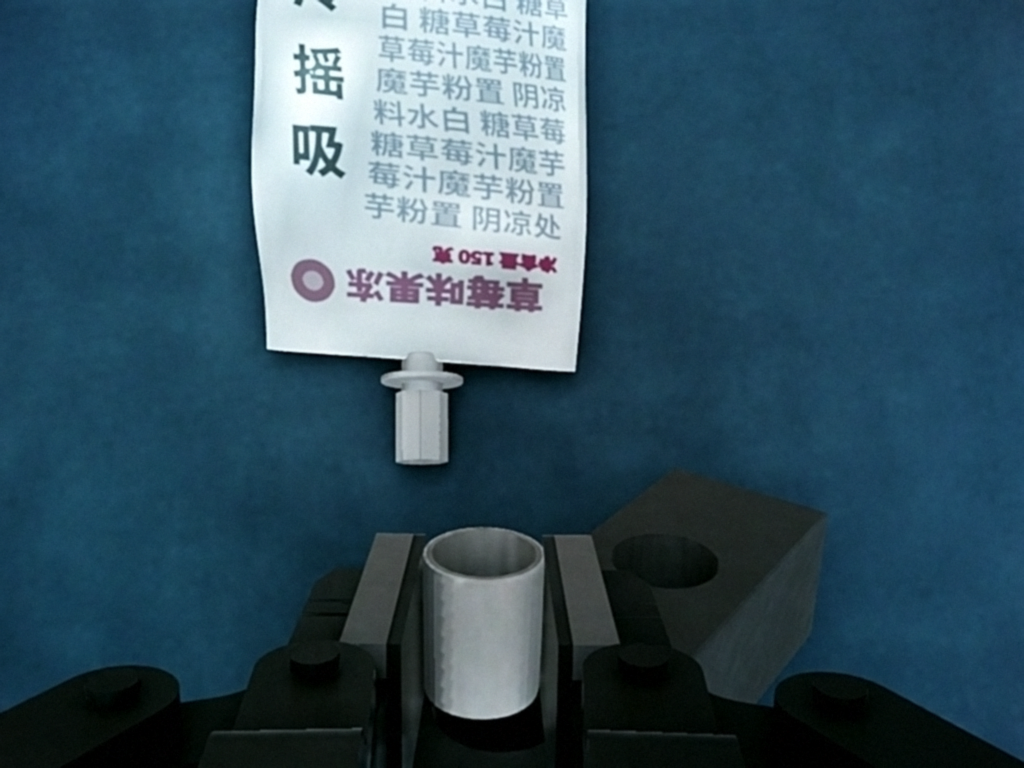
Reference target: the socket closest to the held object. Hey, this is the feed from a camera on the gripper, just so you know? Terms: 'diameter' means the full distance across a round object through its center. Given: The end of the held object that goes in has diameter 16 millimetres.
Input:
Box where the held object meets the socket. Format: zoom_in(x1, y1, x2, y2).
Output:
zoom_in(290, 478, 580, 768)
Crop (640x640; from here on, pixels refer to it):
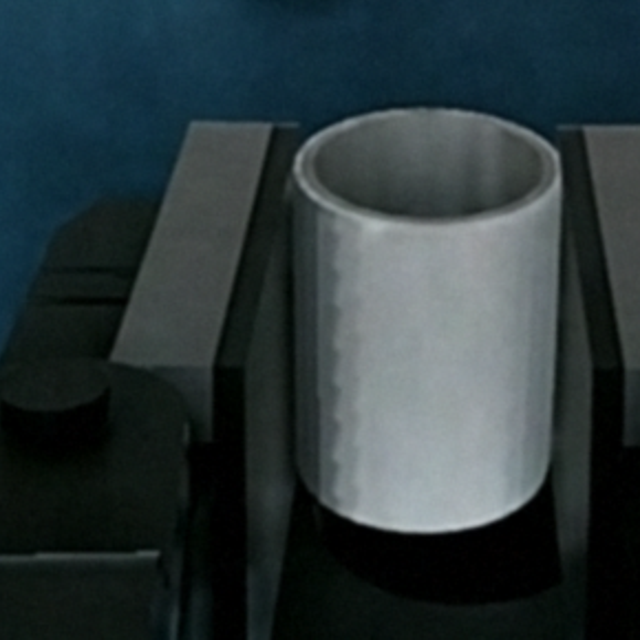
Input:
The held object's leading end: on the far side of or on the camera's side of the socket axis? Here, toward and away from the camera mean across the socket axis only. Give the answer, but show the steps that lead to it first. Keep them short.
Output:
Leading end at [422, 462], socket at [462, 506]
Gap along the axis ≈ 9.6 mm
Pushed straight in, it lands at [420, 588]
Its miss has a component of 83.2 px towards the camera
Scale that way ≈ 9.91 px/mm
Offset = 83.2 / 9.91 = 8.4 mm
So: camera's side
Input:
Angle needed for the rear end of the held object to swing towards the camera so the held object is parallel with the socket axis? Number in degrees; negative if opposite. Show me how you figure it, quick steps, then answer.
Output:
If it were straight, the held object would be seen about 54° from end-on
It's seen about 57° from end-on
Its rear end leans 57 - 54 = 3° away from the camera, so its leading end points towards the camera
So: 3
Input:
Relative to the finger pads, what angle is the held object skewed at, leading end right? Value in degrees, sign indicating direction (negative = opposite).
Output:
-1
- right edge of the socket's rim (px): [610, 509]
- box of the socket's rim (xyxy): [313, 417, 609, 604]
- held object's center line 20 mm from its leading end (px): [428, 170]
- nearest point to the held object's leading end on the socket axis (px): [465, 384]
